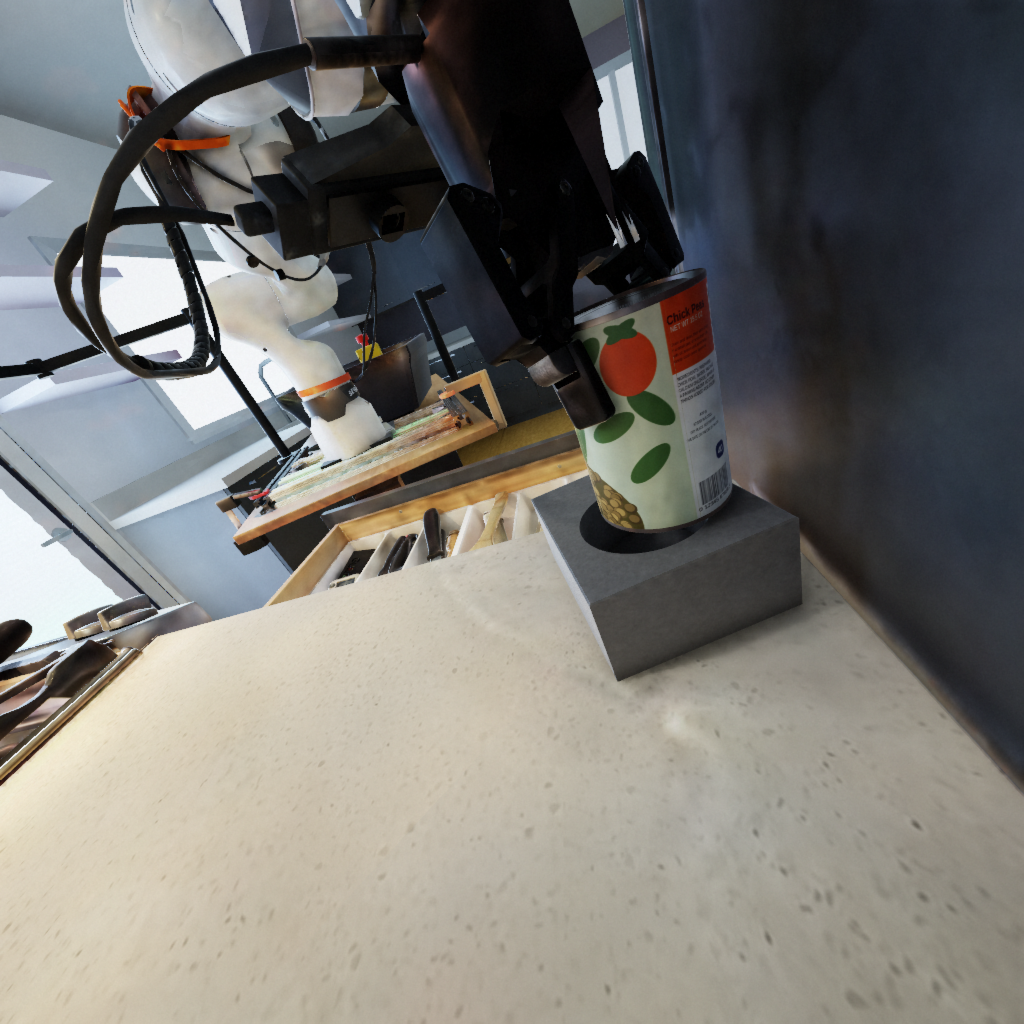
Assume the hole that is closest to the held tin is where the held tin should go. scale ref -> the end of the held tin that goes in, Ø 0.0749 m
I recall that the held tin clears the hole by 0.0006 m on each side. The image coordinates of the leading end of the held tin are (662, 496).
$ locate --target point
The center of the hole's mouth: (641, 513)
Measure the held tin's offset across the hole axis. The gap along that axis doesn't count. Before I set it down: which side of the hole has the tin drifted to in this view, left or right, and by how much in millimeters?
Right, 14 millimeters

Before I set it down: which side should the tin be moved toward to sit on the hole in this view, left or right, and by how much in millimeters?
Left, 14 millimeters

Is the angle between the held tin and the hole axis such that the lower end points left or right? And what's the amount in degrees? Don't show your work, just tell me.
Left, 0.1 degrees

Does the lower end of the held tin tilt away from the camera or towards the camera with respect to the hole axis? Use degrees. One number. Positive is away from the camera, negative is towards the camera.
-0.1

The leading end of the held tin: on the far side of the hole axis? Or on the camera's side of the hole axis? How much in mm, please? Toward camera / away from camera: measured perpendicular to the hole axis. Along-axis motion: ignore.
Far side, 9 mm

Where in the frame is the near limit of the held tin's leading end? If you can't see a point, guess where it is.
(672, 531)

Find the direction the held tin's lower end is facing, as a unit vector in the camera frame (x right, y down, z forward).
[0.35, 0.82, 0.45]

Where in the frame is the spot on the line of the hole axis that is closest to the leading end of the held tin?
(640, 509)

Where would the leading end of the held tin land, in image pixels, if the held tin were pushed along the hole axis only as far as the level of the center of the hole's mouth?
(663, 500)

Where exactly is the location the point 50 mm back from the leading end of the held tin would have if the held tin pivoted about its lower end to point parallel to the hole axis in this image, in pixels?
(645, 419)
